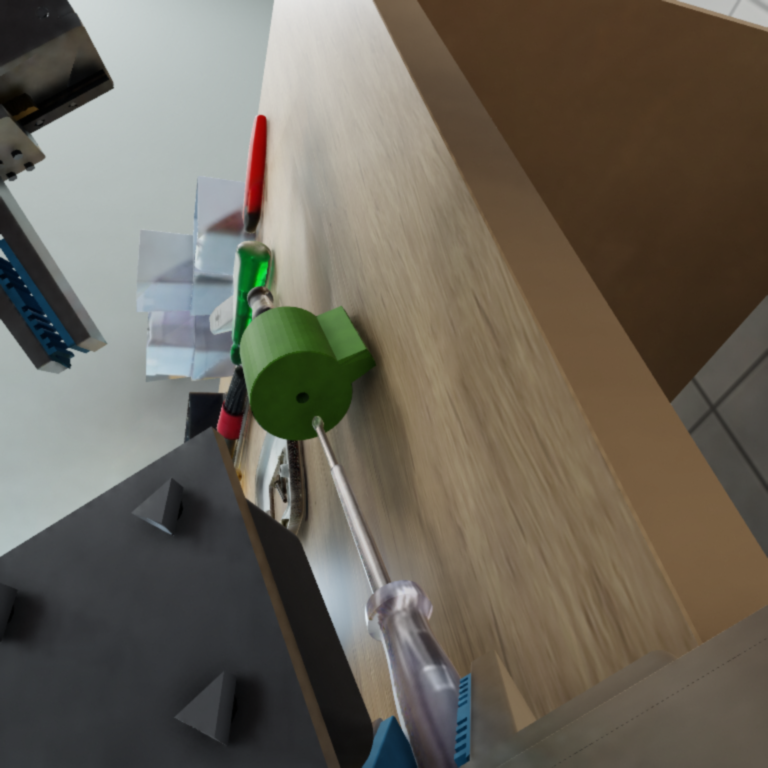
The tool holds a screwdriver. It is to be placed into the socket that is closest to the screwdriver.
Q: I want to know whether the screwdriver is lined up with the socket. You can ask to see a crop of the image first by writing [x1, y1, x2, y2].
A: [250, 370, 350, 470]
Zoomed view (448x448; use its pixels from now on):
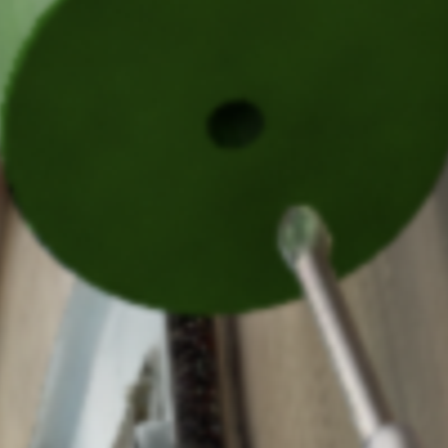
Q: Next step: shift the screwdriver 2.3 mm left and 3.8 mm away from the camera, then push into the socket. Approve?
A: No. That move goes the wrong way. Move the screwdriver 2.3 mm left and 3.8 mm towards the camera. Then slide it straight in.
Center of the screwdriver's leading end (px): (297, 220)
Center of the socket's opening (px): (235, 125)
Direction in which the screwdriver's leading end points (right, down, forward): [-0.29, -0.48, 0.83]
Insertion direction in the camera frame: [-0.28, -0.48, 0.83]
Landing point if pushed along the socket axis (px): (272, 150)
